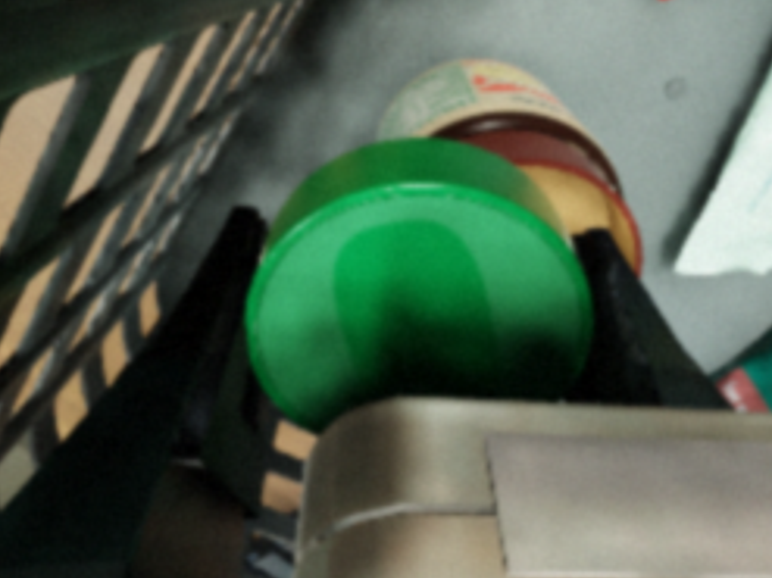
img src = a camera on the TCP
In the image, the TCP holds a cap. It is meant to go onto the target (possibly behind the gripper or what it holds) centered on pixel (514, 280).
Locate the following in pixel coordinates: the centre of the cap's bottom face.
(419, 283)
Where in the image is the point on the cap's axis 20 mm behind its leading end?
(421, 341)
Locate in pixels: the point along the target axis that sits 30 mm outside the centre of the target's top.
(545, 366)
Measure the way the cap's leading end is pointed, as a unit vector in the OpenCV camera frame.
[-0.05, -0.50, 0.86]
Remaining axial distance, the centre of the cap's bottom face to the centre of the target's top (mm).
3 mm
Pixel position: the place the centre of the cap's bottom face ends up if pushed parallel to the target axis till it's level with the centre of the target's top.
(418, 276)
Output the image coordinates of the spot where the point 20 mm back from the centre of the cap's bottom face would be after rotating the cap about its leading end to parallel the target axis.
(425, 339)
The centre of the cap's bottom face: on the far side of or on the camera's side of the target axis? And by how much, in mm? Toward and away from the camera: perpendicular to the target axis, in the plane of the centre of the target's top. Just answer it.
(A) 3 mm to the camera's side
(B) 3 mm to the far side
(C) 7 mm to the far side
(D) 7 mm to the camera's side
D
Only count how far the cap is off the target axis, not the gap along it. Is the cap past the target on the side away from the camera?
No
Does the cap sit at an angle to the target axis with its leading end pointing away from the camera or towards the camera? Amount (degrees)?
0°
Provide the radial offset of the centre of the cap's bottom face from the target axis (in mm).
22 mm
